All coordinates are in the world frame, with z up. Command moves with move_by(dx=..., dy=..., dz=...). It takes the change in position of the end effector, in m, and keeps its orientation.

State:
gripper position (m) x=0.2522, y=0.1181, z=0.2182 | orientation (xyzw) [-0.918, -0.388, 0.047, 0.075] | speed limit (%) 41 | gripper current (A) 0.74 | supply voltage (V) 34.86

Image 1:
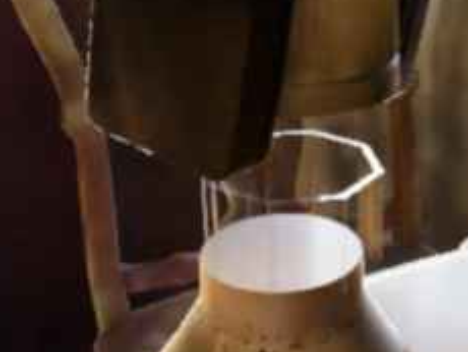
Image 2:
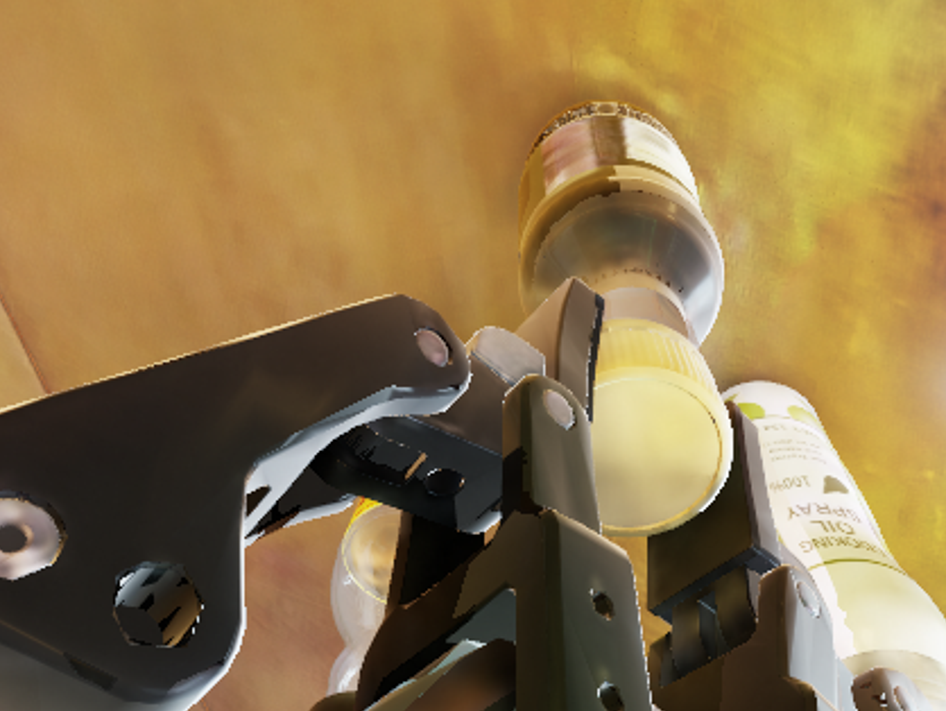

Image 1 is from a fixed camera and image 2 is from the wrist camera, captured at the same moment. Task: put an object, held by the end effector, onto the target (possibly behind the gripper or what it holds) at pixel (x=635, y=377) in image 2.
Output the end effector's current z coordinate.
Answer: 0.2182

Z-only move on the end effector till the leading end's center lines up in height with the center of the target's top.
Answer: move_by(dx=0.0000, dy=0.0000, dz=-0.0152)

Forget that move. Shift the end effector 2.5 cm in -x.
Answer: move_by(dx=-0.0250, dy=0.0000, dz=0.0000)

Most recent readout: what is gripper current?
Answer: 0.74 A
